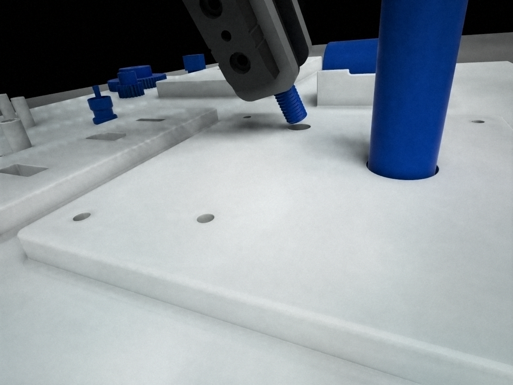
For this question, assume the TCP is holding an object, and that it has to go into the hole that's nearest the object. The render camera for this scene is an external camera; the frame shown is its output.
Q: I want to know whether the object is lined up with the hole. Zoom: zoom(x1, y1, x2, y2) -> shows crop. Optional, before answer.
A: zoom(230, 70, 330, 170)
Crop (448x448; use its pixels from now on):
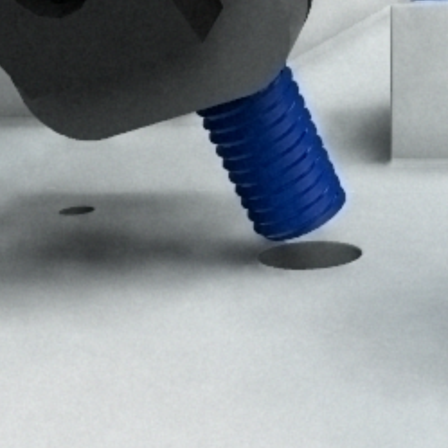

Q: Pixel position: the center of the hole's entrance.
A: (309, 253)

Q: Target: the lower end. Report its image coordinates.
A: (300, 214)

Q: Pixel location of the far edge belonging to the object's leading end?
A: (296, 193)

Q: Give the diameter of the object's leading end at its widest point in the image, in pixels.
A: 98 px

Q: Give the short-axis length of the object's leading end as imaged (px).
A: 42 px

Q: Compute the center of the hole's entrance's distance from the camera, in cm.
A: 12.6 cm

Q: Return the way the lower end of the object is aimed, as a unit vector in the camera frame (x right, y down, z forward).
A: [0.46, 0.70, 0.55]

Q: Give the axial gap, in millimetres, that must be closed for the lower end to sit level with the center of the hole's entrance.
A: 4.1 mm

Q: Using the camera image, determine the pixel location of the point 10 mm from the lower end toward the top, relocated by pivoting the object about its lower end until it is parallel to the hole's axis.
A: (297, 92)

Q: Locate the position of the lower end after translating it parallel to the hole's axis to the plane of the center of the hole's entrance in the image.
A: (301, 261)

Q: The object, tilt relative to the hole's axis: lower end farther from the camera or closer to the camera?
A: farther

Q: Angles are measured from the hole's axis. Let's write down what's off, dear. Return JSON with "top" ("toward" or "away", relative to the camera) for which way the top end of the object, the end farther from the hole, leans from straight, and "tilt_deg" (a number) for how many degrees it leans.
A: {"top": "toward", "tilt_deg": 13.2}

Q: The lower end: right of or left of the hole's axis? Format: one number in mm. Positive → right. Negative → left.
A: -0.7

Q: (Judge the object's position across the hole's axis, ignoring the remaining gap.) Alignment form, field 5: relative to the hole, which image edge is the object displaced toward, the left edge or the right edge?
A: Left edge

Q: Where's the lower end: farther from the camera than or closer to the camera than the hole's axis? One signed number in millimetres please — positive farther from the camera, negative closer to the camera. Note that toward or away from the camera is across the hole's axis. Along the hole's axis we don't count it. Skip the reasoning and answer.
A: -2.2

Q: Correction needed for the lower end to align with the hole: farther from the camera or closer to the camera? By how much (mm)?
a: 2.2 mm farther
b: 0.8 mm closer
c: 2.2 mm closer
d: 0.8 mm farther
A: a

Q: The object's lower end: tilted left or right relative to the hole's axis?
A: right
